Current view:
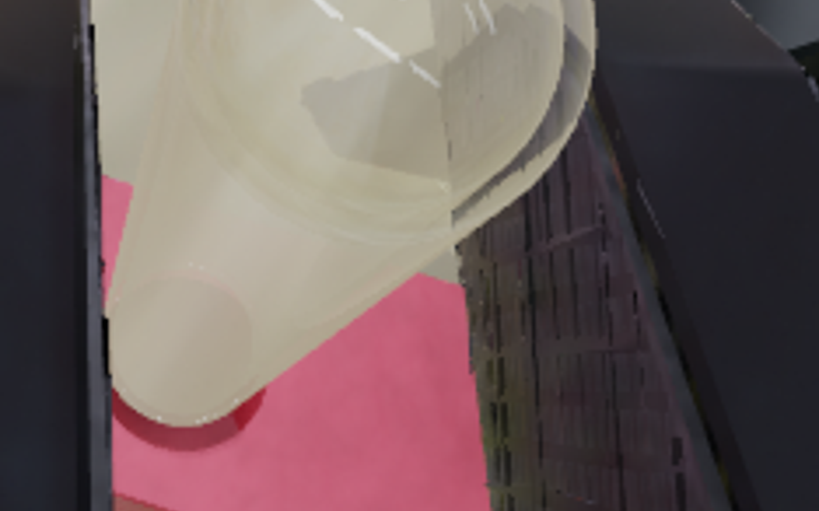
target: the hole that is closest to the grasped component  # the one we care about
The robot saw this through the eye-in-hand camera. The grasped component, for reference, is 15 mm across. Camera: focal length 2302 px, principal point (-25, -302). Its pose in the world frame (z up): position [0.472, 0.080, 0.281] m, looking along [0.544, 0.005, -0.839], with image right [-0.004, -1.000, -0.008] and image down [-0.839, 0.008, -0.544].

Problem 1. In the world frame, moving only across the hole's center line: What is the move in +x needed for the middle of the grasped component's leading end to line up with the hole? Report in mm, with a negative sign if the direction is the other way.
-1

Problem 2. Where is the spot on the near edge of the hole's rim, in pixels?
(162, 448)

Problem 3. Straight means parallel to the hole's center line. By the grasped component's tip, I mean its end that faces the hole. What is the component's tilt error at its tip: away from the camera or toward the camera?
The tip is off by 13° away from the camera.

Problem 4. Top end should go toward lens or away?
away

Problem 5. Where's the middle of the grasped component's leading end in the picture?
(181, 341)

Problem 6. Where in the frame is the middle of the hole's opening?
(181, 362)

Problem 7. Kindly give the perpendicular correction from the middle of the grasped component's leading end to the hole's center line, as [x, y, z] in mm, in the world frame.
[-0.7, -0.2, 0.0]

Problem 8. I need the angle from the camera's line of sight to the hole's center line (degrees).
17°

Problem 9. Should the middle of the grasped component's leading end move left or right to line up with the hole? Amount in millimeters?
0 mm

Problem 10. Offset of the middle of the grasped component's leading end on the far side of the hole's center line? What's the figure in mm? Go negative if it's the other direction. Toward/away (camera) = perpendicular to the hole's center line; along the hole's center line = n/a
1

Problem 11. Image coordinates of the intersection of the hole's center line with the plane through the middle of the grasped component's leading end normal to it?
(184, 348)

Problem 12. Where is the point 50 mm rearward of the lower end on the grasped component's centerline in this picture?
(214, 290)

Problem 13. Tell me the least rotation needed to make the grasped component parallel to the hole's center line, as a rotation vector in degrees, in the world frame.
[2, 13, 0]

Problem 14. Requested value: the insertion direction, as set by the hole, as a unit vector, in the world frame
[0.00, 0.00, -1.00]

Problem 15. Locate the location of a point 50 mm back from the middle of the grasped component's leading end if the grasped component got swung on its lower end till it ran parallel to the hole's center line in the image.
(227, 130)

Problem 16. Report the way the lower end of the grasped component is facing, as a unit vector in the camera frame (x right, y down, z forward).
[0.04, 0.33, 0.94]

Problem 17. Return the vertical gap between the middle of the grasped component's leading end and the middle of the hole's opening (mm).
4 mm

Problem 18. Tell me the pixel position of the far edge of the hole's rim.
(199, 280)

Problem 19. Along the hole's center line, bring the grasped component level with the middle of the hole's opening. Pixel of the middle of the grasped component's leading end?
(178, 355)
